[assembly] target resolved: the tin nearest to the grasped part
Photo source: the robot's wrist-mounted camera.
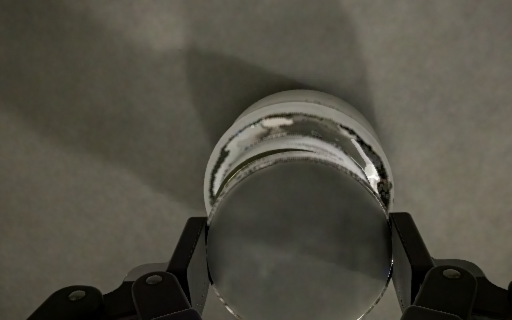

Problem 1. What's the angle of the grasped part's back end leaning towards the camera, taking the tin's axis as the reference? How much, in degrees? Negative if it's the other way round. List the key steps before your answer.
Leading end at (297, 240)
10 mm back along its center line: (298, 249)
If it were straight, that would be at (295, 254)
The difference has a component of 5.0 px nearer to the camera
At about 2.62 px/mm, that's 5.0 / 2.62 = 1.9 mm
Its back end leans asin(1.9 / 10) = 11° that way, so its leading end points further from the camera
=> 11
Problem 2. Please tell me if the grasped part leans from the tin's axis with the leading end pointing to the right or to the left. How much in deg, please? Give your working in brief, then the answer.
Leading end at (297, 240)
10 mm back along its center line: (298, 249)
If it were straight, that would be at (295, 254)
The difference has a component of 1.8 px to the right
At about 3.02 px/mm, that's 1.8 / 3.02 = 0.6 mm
Its back end leans asin(0.6 / 10) = 3° that way, so its leading end points to the left
=> 3° left
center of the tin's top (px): (291, 227)
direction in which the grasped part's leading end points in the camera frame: [0.06, -0.16, 0.98]
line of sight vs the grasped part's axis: 19°
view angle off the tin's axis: 28°
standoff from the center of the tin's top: 8.5 mm
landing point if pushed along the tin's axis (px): (299, 229)
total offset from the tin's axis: 3.0 mm
